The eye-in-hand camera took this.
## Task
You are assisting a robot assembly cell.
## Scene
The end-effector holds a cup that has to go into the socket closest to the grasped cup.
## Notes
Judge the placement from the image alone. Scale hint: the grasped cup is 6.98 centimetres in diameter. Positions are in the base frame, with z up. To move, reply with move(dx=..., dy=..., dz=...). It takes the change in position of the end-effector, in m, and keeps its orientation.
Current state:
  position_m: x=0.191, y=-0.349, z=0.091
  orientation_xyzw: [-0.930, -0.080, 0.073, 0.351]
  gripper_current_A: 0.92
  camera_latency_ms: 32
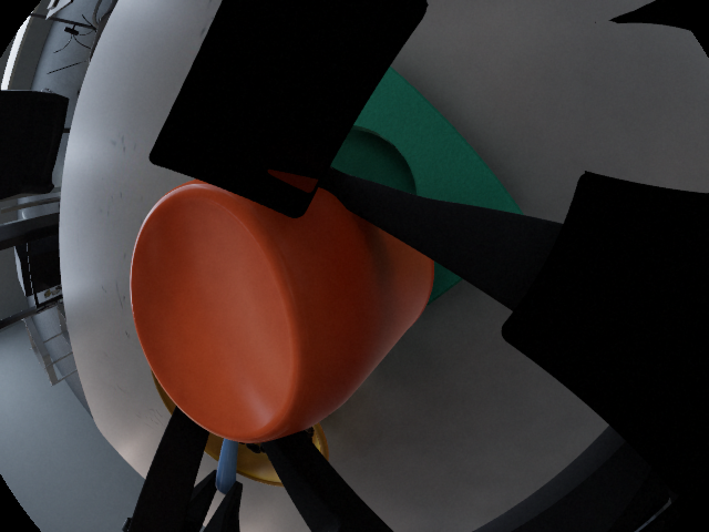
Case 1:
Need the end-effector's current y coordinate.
-0.349
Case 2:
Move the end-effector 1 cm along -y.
move(dx=0.000, dy=-0.010, dz=0.000)
